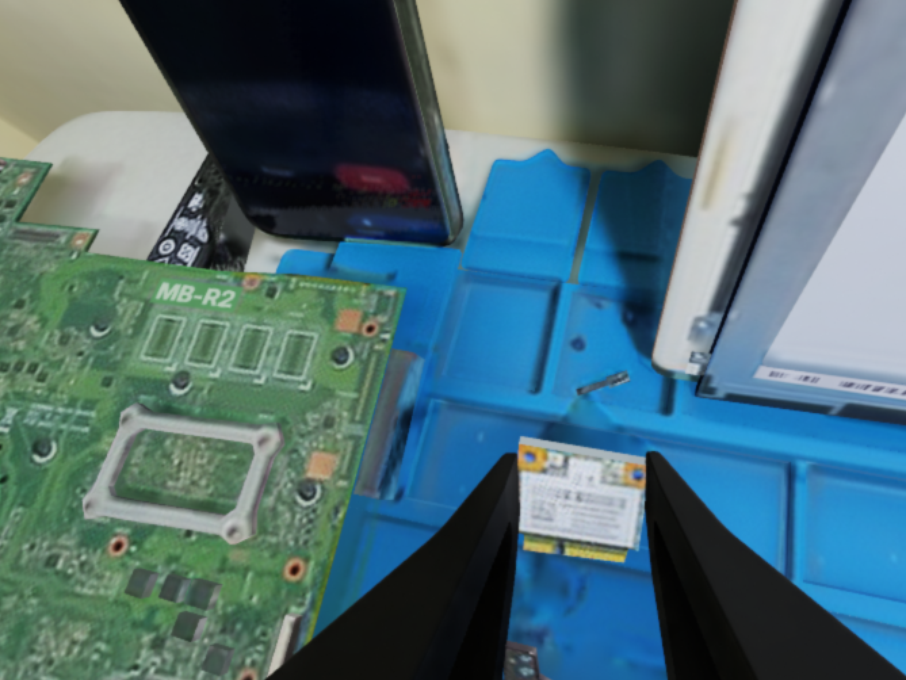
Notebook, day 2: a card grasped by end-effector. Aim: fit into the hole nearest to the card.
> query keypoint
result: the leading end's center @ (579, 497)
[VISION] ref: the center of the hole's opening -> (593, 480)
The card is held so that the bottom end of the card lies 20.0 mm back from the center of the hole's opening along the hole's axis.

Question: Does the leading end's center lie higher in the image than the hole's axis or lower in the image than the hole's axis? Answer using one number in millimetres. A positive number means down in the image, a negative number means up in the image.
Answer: 4.0
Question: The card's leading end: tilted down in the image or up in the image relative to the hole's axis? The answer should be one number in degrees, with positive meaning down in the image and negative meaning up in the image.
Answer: -35
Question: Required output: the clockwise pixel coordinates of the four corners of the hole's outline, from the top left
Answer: (431, 398), (791, 461), (788, 579), (402, 499)
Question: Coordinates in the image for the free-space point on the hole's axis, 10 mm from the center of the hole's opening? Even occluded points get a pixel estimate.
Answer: (591, 480)
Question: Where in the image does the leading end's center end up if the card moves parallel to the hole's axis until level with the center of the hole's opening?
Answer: (584, 495)
